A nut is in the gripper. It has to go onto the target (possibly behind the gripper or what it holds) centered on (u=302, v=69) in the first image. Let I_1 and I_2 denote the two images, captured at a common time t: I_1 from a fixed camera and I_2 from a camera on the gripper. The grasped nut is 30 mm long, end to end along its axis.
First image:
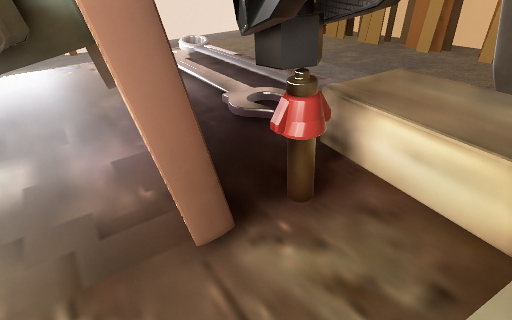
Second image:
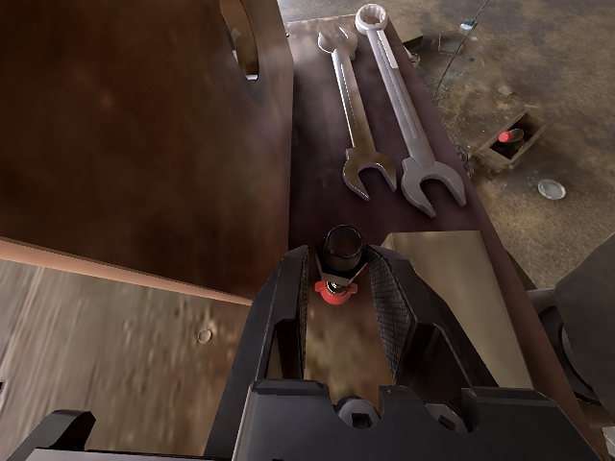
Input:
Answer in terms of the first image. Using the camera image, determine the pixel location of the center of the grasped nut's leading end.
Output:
[289, 62]
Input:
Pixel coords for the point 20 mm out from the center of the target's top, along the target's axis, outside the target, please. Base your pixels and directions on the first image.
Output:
[303, 4]
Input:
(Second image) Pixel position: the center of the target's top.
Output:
[337, 281]
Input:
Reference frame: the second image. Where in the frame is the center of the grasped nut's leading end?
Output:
[338, 262]
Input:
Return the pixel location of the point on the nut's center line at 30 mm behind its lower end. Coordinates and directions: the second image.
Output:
[344, 241]
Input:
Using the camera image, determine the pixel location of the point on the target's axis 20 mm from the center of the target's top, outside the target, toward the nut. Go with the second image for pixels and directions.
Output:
[340, 272]
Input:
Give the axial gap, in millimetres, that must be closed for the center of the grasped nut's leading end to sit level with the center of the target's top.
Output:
0.6 mm
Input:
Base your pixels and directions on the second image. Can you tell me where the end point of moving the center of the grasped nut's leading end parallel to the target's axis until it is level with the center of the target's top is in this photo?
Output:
[338, 263]
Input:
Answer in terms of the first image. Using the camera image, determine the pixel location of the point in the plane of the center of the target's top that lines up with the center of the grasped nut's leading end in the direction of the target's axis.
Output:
[289, 63]
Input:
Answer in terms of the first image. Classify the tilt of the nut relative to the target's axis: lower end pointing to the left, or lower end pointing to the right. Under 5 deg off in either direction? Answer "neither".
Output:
neither
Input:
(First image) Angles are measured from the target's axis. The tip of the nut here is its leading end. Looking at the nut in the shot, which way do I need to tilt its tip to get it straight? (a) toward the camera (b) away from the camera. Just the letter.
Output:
b
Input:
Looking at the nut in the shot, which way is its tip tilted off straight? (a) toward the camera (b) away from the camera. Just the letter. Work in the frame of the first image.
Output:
a
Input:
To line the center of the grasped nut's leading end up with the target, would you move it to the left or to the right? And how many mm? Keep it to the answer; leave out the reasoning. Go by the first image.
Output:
Right, 4.4 mm
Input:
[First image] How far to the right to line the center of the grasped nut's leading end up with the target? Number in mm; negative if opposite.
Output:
4.4
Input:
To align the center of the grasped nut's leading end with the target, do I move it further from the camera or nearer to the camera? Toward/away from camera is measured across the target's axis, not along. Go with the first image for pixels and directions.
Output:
Nearer
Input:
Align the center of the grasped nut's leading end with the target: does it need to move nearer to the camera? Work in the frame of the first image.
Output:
Yes
